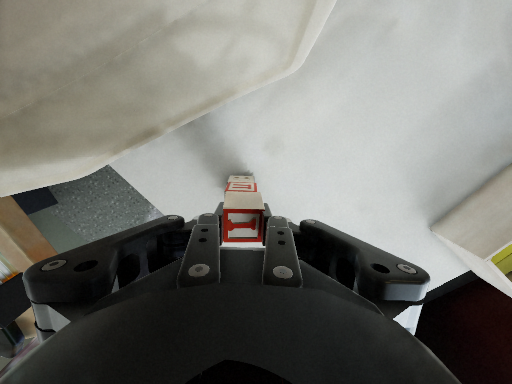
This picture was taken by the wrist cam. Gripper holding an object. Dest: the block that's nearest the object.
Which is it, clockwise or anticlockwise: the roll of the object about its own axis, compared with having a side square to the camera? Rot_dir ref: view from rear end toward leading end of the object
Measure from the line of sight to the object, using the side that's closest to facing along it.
clockwise

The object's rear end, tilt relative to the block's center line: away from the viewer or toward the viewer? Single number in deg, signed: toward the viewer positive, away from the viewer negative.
-5

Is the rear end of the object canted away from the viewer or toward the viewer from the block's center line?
away

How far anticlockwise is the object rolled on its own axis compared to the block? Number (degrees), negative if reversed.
-1

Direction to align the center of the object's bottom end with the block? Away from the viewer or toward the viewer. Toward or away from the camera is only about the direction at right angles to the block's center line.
away

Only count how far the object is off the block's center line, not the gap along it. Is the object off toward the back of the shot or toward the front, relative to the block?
Toward the front
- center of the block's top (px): (240, 206)
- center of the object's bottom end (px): (243, 206)
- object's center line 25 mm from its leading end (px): (243, 222)
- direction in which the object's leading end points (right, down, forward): [-0.08, -0.42, 0.90]
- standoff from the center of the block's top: 5.1 mm
